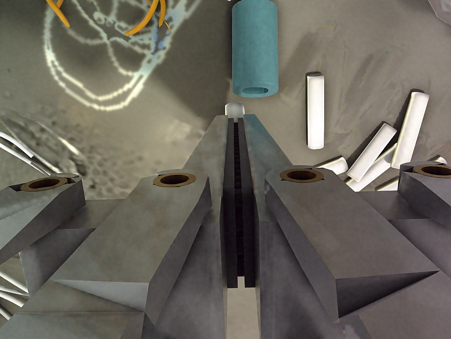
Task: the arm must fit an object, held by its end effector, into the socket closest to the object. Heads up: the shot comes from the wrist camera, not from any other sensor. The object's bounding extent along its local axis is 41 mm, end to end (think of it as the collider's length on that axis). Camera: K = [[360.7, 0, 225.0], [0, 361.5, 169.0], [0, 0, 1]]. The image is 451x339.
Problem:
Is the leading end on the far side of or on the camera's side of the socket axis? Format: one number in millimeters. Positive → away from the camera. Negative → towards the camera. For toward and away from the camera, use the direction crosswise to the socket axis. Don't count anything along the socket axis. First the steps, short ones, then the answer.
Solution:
Leading end at (234, 105), socket at (255, 90)
Gap along the axis ≈ 4.8 mm
Pushed straight in, it lands at (234, 94)
Its miss has a component of 3.3 px away from the camera
Scale that way ≈ 0.78 px/mm
Offset = 3.3 / 0.78 = 4.2 mm
Answer: 4.2
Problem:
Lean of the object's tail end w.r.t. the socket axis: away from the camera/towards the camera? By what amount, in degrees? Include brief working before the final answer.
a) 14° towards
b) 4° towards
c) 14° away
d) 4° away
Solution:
If it were straight, the object would be seen about 74° from end-on
It's seen about 60° from end-on
Its tail end leans 74 - 60 = 14° towards the camera, so its leading end points away from the camera
Answer: a
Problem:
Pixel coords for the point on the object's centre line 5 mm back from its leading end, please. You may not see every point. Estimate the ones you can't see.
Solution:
(235, 116)
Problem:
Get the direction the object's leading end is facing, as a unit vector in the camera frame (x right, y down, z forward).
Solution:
[-0.03, -0.94, 0.35]
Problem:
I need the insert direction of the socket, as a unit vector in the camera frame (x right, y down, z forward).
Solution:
[0.00, -0.99, 0.11]
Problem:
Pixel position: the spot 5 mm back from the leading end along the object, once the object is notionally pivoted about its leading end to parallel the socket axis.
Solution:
(234, 117)
